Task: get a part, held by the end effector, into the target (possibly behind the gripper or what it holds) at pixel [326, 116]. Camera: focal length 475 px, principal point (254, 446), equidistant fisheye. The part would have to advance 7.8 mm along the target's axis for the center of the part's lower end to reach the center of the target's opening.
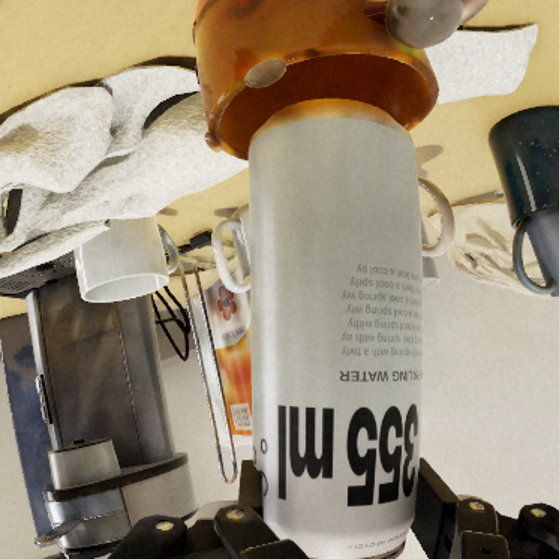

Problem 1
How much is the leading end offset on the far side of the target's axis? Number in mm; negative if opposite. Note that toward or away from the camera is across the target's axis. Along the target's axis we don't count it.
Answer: -4.9

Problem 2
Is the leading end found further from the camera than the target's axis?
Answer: no
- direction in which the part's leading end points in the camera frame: [-0.01, -0.98, -0.20]
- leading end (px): (330, 127)
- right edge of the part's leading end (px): (397, 125)

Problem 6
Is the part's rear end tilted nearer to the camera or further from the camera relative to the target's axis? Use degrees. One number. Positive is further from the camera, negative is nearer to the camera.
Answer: 0

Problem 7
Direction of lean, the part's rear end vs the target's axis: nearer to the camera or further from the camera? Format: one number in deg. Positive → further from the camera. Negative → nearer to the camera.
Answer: 0
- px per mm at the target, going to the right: 2.7
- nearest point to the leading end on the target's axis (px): (331, 133)
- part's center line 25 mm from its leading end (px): (333, 190)
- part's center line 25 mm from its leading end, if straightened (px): (348, 188)
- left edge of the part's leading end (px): (265, 133)
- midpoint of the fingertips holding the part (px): (332, 479)
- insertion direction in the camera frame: [-0.21, -0.97, -0.14]
